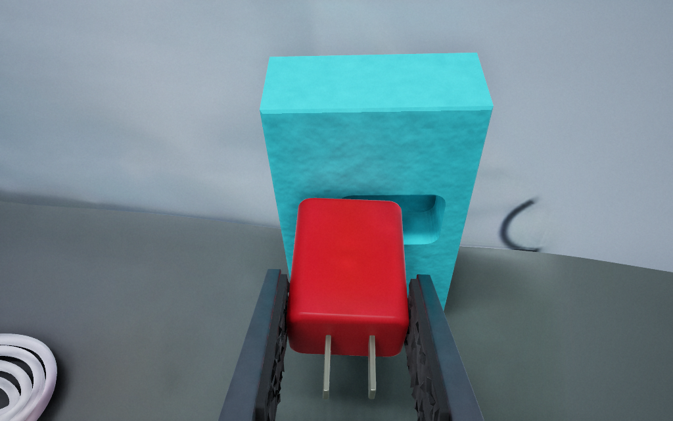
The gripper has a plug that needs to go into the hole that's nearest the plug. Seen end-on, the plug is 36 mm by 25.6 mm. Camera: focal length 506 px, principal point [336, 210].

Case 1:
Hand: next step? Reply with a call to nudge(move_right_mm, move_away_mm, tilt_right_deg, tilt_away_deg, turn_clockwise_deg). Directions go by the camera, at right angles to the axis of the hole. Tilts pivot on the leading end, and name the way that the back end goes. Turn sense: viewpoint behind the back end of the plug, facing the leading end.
nudge(14.9, 3.4, 1, -1, -3)
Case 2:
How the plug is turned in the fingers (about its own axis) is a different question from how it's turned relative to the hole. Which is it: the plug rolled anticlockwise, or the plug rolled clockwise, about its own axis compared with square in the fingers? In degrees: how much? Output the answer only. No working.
1° anticlockwise
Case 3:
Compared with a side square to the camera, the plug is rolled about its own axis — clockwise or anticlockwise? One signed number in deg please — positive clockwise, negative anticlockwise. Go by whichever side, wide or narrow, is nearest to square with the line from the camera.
+1
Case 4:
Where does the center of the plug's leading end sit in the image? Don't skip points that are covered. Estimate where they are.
[348, 220]
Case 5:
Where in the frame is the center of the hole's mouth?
[390, 221]
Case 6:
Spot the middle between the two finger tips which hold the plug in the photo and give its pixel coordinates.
[347, 304]
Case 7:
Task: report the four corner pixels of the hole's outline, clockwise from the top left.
[336, 195], [447, 194], [438, 244], [338, 244]
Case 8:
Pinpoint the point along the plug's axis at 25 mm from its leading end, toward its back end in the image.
[347, 279]
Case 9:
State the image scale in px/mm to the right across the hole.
2.7
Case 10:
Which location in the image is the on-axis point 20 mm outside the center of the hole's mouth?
[393, 265]
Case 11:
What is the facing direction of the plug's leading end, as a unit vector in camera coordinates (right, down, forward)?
[0.03, -0.76, 0.65]
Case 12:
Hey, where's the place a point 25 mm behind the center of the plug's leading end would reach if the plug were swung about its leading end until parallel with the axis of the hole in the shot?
[349, 278]
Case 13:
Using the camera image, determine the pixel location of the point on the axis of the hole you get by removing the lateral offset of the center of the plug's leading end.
[390, 225]
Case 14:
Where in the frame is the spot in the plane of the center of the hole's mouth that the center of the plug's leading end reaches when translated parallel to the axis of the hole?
[348, 216]
